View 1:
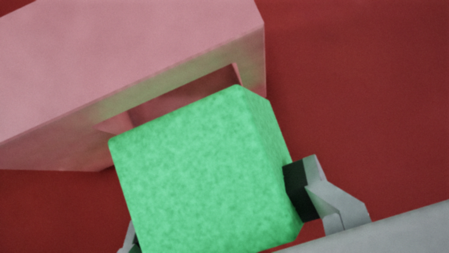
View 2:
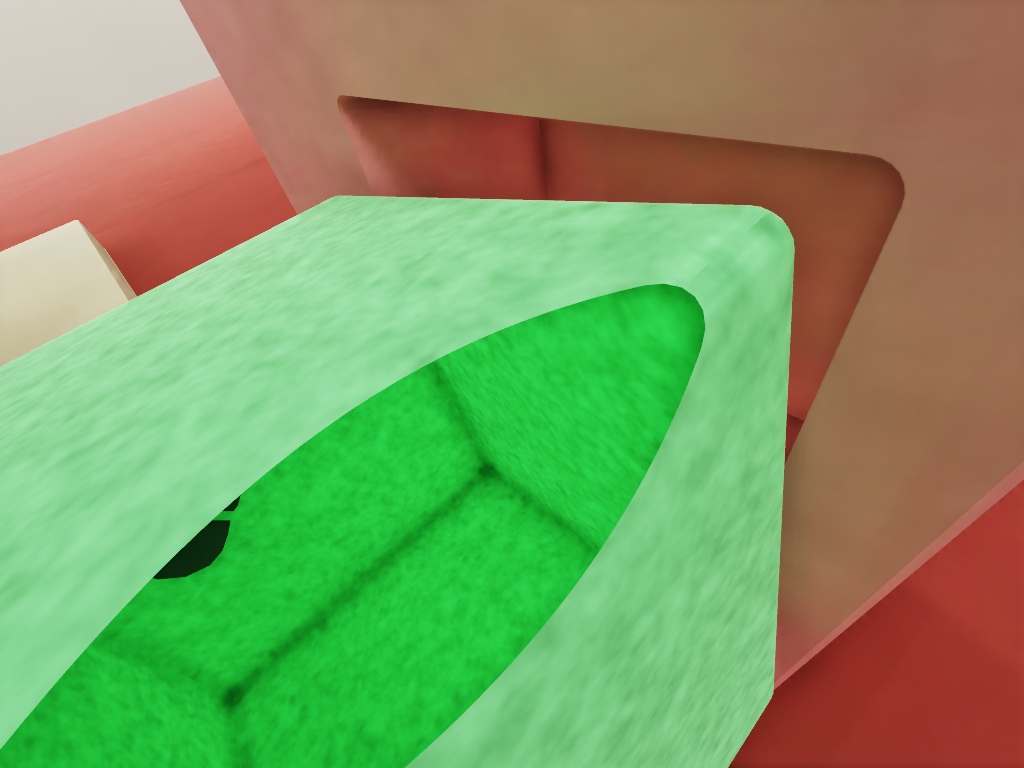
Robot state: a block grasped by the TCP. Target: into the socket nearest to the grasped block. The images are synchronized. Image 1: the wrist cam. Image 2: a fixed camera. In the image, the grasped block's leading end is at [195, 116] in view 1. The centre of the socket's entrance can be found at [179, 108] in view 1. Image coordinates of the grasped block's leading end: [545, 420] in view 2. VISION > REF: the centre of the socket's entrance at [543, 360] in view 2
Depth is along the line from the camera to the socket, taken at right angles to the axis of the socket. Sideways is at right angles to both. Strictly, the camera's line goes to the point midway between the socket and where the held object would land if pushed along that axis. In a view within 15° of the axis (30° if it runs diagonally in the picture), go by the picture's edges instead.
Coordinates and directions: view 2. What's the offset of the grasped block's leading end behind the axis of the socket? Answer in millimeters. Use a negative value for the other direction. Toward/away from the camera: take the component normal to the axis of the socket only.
-0.3
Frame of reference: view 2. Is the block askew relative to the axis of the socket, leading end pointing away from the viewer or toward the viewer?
Toward
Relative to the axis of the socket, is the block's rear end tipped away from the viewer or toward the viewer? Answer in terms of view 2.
Away
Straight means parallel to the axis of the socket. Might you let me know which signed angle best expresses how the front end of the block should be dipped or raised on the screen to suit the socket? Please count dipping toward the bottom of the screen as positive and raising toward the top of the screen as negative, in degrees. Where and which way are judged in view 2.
-2°
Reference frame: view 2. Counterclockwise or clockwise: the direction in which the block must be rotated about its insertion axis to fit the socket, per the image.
clockwise
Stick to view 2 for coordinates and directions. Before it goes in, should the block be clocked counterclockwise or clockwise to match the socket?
clockwise
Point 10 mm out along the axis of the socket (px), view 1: [188, 129]
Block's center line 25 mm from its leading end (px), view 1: [215, 171]
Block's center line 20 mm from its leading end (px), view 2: [413, 536]
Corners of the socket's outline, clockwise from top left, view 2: [332, 94], [922, 160], [726, 592], [459, 404]
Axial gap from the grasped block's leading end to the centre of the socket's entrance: 5.7 mm
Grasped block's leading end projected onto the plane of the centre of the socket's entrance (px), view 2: [574, 392]
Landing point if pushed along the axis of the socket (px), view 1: [190, 104]
